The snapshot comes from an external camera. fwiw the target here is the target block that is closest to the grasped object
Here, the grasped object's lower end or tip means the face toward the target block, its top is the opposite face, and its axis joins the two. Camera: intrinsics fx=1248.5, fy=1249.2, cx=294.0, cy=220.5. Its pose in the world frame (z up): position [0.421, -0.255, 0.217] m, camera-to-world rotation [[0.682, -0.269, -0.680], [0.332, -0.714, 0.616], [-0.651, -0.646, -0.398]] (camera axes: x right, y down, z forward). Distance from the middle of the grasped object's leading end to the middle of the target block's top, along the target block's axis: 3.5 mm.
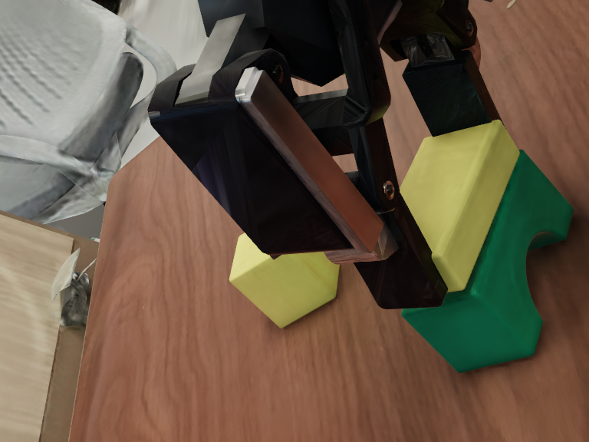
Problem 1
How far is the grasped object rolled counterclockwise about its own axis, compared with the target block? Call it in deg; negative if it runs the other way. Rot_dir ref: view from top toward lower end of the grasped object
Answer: -1
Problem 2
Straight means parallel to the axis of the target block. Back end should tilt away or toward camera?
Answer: away
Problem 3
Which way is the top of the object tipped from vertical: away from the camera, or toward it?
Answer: toward
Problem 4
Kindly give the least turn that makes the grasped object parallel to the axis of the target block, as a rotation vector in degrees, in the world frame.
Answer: [3, -8, 0]
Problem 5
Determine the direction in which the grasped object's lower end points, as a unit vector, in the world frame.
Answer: [-0.13, -0.06, -0.99]
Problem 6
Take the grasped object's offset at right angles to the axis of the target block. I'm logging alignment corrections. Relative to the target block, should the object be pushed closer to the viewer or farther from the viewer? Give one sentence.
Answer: It should be pushed farther from the viewer.
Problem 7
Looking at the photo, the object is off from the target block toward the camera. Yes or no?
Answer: Yes
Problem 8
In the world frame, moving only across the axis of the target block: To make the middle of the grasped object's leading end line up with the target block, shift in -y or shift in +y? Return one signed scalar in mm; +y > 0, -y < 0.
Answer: 2.3
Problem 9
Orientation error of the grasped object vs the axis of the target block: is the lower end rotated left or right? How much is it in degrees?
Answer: Left, 8°
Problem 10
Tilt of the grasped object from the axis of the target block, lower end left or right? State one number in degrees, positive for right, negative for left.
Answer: -8
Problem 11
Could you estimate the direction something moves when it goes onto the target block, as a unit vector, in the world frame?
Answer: [0.00, 0.00, -1.00]
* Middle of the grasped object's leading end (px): (454, 226)
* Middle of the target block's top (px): (462, 229)
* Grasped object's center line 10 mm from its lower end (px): (438, 202)
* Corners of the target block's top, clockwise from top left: (450, 174), (523, 146), (475, 293), (397, 316)
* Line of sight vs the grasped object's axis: 59°
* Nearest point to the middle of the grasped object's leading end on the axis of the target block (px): (455, 221)
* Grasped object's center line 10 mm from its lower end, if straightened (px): (434, 204)
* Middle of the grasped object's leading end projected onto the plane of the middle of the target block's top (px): (461, 233)
